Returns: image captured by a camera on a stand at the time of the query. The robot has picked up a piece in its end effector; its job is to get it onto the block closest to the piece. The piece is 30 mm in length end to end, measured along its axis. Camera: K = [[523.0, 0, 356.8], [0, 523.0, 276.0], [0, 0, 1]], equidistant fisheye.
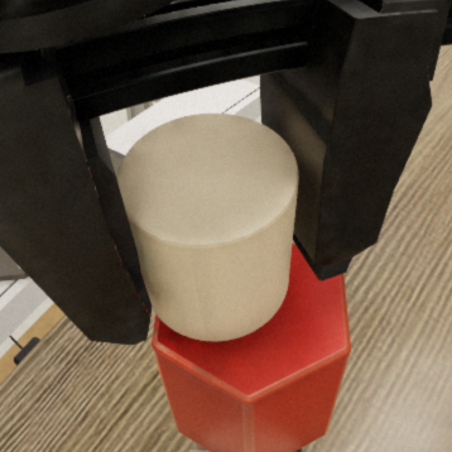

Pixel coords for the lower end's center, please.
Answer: (216, 277)
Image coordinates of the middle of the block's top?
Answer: (251, 301)
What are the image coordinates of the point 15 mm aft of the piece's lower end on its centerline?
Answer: (211, 230)
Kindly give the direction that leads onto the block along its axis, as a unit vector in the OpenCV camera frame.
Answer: [-0.16, 0.65, 0.74]
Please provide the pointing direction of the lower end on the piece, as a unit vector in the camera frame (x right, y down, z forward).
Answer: [-0.16, 0.55, 0.82]
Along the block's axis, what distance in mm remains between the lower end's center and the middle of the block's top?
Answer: 2.9 mm
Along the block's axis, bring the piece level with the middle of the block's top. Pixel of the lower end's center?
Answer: (217, 287)
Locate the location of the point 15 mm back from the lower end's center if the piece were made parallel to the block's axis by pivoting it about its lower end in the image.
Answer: (214, 222)
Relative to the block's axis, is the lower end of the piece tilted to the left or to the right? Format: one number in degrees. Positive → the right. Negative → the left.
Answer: 1
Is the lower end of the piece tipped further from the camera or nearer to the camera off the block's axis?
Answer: further
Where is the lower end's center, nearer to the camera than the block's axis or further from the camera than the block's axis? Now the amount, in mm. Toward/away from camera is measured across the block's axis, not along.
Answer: further, 3.7 mm
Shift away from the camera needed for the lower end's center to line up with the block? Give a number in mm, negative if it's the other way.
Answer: -3.7
